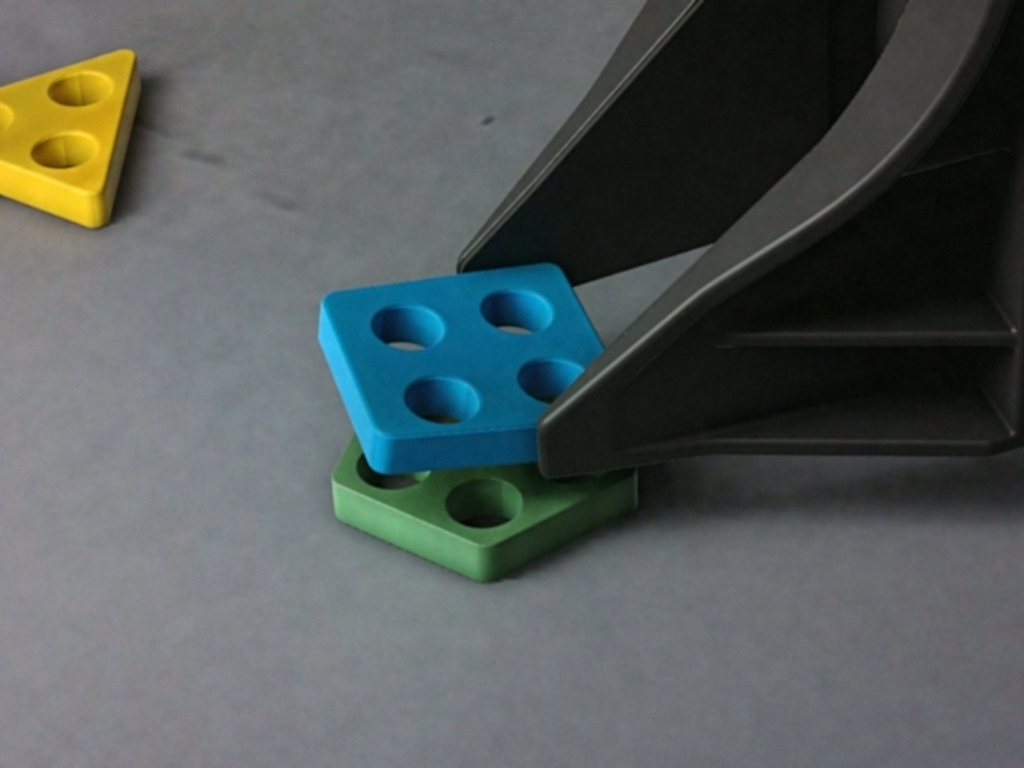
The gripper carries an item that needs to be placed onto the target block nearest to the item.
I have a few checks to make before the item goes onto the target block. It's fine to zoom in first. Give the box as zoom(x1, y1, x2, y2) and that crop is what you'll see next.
zoom(150, 160, 730, 740)
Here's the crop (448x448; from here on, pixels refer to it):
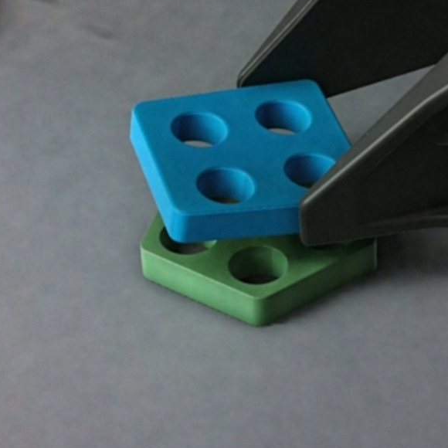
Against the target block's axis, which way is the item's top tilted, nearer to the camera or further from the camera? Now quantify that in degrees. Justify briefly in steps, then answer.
Bottom at (246,177)
10 mm back along its center line: (251,142)
If it were straight, that would be at (244,141)
The difference has a component of 0.6 px nearer to the camera
At about 2.82 px/mm, that's 0.6 / 2.82 = 0.2 mm
Its top leans asin(0.2 / 10) = 1° that way, so its bottom points further from the camera
Answer: Nearer, 1°
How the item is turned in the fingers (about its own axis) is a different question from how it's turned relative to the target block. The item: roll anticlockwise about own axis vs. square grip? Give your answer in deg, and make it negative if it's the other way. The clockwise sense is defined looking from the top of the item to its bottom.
0
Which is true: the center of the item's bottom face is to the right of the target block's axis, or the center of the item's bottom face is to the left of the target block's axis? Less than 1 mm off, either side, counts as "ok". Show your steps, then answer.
Bottom at (246,177), target block at (258,219)
Gap along the axis ≈ 11.1 mm
Pushed straight on, it lands at (249,216)
Its miss has a component of 9.0 px to the left
Scale that way ≈ 4.5 px/mm
Offset = 9.0 / 4.5 = 2.0 mm
Answer: Left
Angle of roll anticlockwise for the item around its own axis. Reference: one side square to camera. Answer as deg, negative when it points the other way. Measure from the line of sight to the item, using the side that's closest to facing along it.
22
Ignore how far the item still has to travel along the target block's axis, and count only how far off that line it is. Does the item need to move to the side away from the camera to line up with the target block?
No
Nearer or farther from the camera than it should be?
farther
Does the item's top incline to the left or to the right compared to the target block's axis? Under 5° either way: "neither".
Right
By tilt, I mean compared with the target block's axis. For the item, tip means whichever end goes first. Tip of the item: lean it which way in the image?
Right
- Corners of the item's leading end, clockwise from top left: (122,129), (311,106), (375,227), (177,254)
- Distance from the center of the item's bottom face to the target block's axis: 2.3 mm
